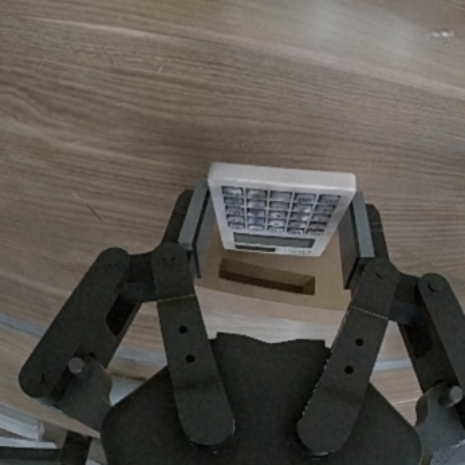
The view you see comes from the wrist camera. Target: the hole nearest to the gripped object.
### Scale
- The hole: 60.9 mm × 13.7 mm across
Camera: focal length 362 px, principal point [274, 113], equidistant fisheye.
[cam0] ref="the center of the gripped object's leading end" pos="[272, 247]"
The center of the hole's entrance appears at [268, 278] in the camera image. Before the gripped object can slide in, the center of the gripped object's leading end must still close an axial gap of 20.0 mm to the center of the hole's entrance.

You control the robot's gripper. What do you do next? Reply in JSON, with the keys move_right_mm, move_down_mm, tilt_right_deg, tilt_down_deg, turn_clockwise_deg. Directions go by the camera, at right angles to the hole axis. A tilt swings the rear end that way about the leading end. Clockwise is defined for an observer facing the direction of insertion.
{"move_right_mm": 4.3, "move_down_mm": 11.7, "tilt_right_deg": 16, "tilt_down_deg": -7, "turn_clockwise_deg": 2}
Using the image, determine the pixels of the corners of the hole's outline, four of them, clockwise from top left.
[221, 257], [315, 276], [314, 296], [217, 277]
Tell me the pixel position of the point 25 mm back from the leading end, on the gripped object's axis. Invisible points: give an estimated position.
[274, 233]
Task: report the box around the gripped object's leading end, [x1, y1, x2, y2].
[224, 236, 319, 257]
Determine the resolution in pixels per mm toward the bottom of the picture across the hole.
1.5
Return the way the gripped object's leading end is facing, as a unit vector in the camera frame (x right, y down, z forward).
[-0.05, 0.62, 0.79]
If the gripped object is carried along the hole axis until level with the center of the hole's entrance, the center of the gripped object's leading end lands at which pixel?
[262, 259]
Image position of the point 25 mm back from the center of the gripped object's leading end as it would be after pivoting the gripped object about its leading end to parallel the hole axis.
[287, 228]
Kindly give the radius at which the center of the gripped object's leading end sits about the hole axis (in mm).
12.4 mm
